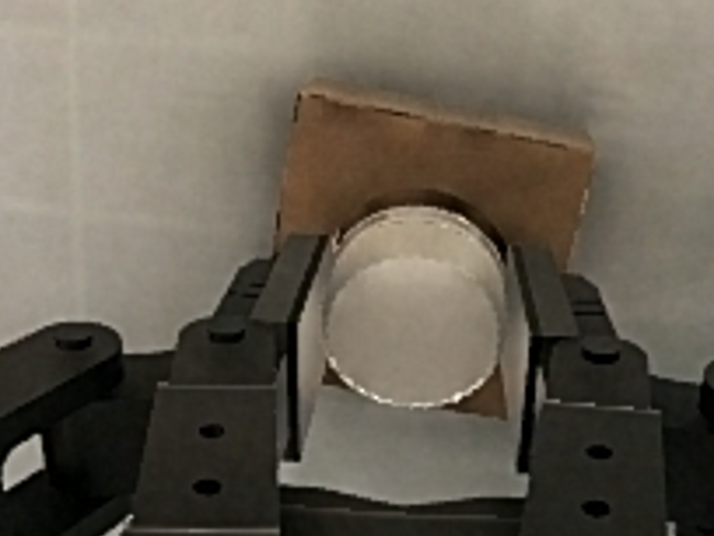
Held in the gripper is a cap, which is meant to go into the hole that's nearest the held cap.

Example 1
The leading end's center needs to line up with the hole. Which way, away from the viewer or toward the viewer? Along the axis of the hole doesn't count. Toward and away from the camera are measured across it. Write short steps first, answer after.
Leading end at (417, 291), hole at (420, 277)
Gap along the axis ≈ 10.9 mm
Pushed straight in, it lands at (421, 269)
Its miss has a component of 8.2 px toward the viewer
Scale that way ≈ 5.04 px/mm
Offset = 8.2 / 5.04 = 1.6 mm
Answer: Away

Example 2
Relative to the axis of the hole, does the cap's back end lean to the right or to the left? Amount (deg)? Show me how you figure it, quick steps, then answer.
Leading end at (417, 291)
10 mm back along its center line: (415, 314)
If it were straight, that would be at (413, 313)
The difference has a component of 2.6 px to the right
At about 6.15 px/mm, that's 2.6 / 6.15 = 0.4 mm
Its back end leans asin(0.4 / 10) = 2° that way, so its leading end points to the left
Answer: 2° right
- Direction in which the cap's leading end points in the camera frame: [-0.01, -0.15, 0.99]
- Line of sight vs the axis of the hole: 21°
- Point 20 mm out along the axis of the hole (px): (411, 320)
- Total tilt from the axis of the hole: 2°
